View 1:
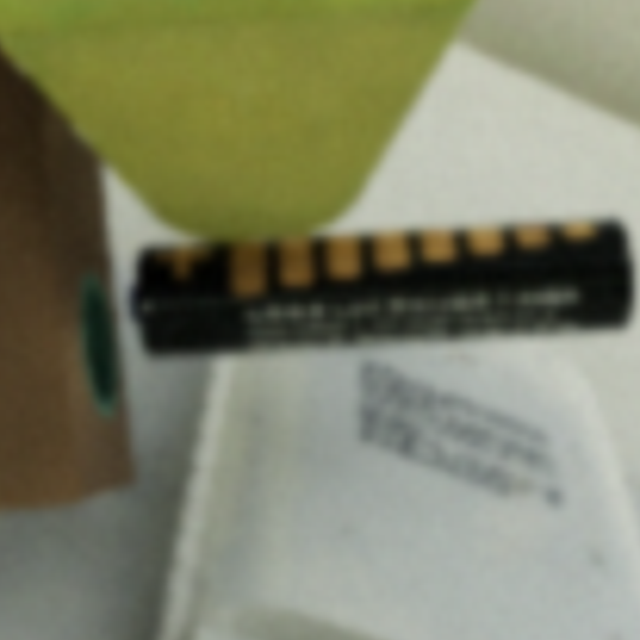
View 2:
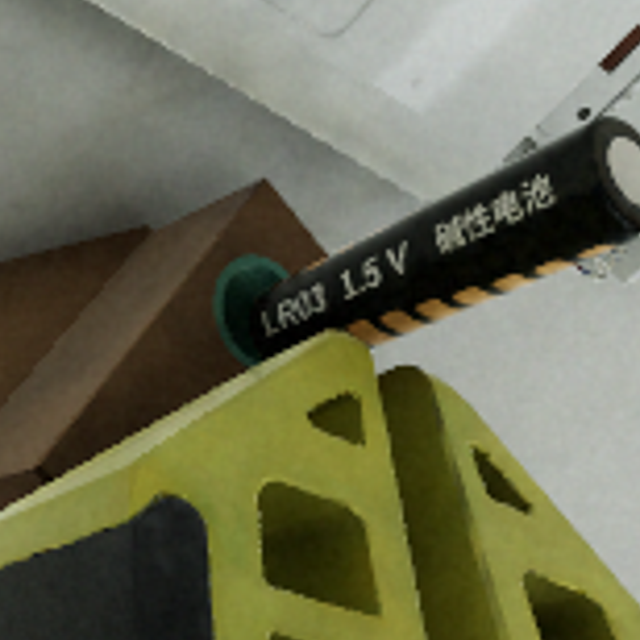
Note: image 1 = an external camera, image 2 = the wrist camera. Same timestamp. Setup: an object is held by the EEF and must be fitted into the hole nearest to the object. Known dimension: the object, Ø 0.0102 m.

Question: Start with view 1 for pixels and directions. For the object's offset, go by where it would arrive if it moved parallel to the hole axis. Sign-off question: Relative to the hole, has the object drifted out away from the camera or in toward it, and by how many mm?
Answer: In toward the camera, 1 mm
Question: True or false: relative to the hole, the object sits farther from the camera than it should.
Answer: False
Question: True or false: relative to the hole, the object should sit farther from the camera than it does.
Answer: True
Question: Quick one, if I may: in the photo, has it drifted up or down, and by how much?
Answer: Up, 3 mm
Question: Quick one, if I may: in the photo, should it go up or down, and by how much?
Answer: Down, 3 mm
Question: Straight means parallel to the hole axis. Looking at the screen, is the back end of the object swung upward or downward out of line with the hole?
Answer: downward
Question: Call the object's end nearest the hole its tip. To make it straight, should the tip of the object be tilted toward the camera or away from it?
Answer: The tip should be tilted 4° away from the camera.
